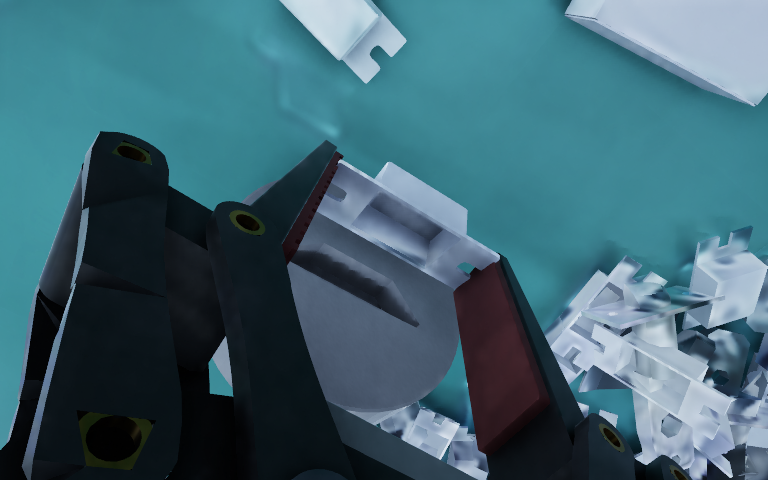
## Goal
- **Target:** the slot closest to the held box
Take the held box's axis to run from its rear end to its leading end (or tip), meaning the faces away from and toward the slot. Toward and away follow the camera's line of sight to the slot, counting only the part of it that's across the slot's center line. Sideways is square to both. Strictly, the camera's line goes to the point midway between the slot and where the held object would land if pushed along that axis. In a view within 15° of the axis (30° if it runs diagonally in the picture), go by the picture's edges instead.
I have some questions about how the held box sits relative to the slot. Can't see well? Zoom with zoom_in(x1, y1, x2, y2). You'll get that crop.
zoom_in(240, 120, 540, 420)
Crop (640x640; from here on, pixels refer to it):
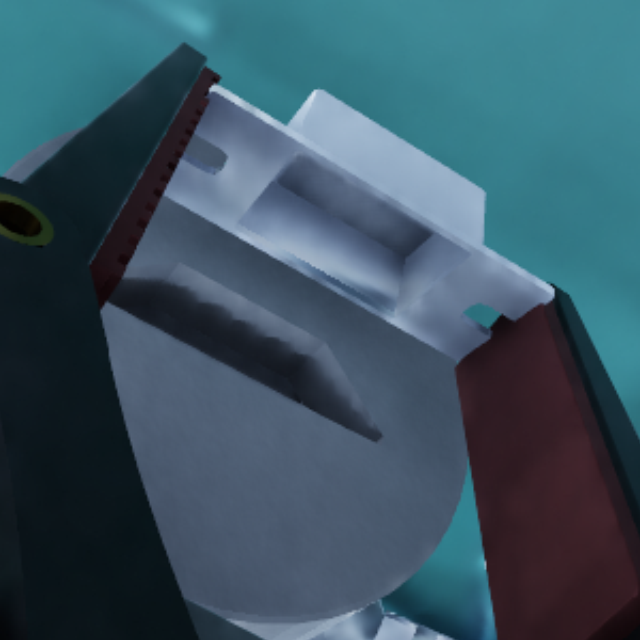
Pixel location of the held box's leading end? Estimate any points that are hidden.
(319, 250)
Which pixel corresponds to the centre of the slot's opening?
(244, 334)
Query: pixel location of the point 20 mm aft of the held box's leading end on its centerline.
(383, 181)
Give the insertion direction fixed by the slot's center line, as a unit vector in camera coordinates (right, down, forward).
[-0.50, 0.55, 0.67]
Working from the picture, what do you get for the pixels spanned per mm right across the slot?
5.6
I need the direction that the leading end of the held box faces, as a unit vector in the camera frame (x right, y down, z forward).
[-0.49, 0.54, 0.68]
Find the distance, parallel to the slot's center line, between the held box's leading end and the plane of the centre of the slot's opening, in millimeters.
20.6 mm
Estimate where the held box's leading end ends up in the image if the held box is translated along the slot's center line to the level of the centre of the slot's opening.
(262, 312)
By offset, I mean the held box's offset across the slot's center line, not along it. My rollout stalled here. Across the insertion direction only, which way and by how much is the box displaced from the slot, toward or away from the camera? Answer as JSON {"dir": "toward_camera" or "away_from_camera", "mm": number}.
{"dir": "away_from_camera", "mm": 7.1}
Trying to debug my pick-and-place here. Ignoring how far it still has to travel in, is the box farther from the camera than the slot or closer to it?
Farther
